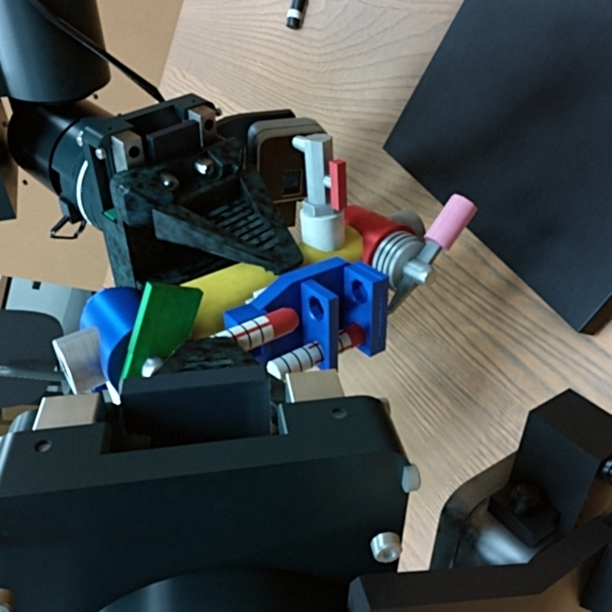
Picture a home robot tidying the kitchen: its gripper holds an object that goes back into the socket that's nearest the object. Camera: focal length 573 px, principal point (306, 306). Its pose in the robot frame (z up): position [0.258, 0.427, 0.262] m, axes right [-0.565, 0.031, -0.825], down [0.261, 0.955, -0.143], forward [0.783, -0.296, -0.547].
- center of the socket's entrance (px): (315, 309)
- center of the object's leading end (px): (293, 317)
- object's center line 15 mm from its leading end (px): (259, 331)
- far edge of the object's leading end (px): (288, 319)
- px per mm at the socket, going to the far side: 1.3
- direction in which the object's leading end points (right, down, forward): [0.79, -0.32, 0.52]
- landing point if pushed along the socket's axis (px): (318, 307)
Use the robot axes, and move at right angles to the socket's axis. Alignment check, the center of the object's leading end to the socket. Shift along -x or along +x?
+x
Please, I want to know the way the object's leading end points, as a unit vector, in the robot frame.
[-0.12, -0.43, -0.89]
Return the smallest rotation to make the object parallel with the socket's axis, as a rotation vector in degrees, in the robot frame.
[0, 3, -1]
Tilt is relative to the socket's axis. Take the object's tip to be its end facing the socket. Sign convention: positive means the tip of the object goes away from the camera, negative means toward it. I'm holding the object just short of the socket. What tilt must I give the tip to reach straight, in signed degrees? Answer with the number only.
-3
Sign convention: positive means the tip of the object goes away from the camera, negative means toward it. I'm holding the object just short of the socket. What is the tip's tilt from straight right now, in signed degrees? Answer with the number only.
3
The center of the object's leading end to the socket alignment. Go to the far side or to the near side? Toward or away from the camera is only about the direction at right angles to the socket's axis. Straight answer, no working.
far side
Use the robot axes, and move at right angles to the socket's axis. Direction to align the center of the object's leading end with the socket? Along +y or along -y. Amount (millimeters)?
0.2 mm -y
